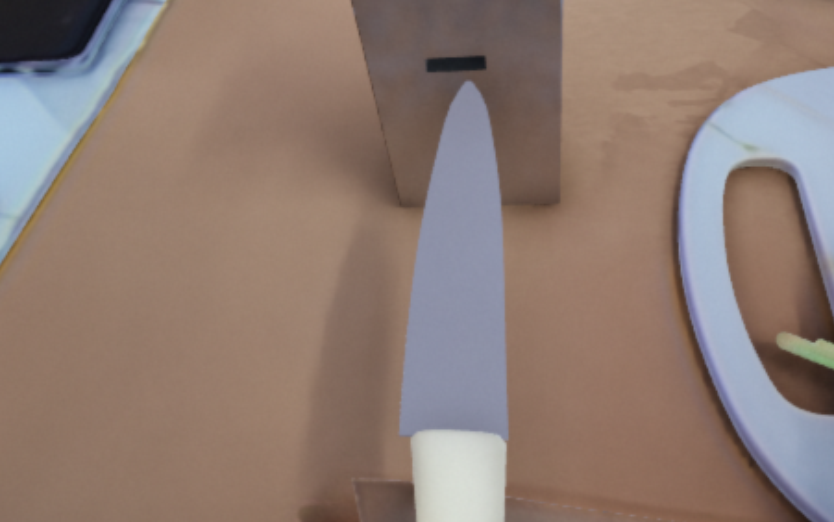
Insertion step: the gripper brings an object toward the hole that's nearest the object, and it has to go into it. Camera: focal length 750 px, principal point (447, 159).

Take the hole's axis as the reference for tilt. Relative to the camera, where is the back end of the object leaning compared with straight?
Away from the camera

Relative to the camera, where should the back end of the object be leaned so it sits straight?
Toward the camera

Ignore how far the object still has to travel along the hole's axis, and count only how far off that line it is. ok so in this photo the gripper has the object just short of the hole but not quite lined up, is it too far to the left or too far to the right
too far to the right

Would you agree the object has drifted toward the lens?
Yes

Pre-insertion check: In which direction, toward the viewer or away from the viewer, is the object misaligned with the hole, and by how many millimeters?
Toward the viewer, 5.7 mm

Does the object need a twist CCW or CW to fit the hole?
It needs an 11.5° twist CCW.

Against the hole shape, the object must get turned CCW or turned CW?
CCW

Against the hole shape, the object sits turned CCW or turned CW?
CW
